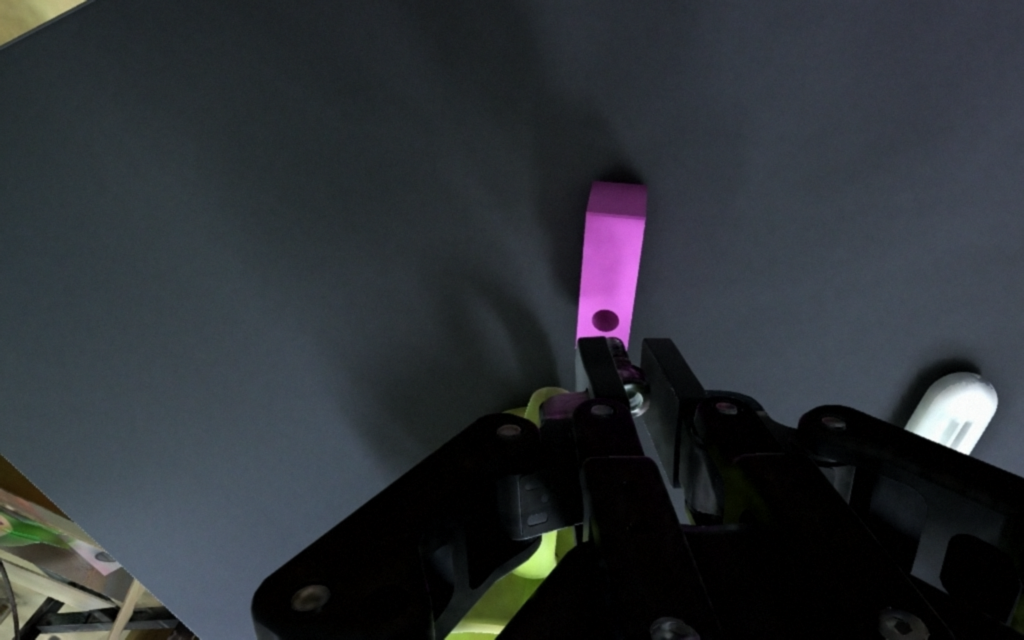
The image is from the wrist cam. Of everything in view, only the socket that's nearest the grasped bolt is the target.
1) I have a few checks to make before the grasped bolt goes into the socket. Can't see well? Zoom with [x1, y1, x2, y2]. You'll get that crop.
[540, 250, 710, 420]
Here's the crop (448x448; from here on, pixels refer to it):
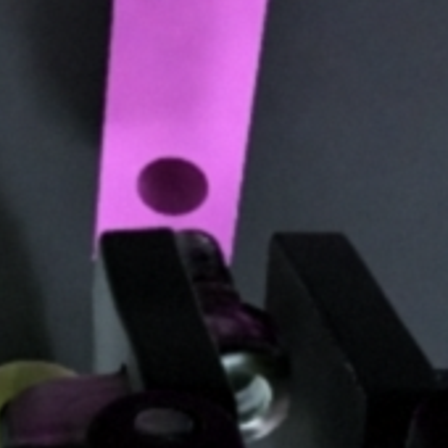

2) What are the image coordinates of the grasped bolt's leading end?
(186, 259)

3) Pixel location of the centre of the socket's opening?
(172, 186)

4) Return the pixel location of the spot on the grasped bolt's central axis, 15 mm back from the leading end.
(215, 341)

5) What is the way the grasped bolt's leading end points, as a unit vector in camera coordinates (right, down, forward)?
[-0.06, -0.52, 0.85]

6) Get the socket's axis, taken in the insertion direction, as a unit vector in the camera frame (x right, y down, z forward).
[0.19, -0.57, 0.80]

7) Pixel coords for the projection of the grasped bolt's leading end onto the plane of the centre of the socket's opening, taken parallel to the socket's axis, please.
(196, 162)

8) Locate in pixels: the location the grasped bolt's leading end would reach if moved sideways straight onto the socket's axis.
(160, 283)

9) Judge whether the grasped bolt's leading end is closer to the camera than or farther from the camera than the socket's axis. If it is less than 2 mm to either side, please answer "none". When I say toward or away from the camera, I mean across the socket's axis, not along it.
closer

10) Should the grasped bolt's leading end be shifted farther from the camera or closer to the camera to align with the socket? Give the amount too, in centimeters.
farther, 0.4 cm

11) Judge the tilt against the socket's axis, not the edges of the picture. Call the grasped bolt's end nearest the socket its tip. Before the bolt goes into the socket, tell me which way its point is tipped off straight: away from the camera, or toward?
Away

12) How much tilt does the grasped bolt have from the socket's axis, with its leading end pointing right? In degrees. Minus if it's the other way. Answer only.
-14.4

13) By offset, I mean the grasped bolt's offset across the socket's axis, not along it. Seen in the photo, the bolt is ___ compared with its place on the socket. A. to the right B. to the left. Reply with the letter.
A

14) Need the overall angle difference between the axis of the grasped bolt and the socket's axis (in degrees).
15.1°
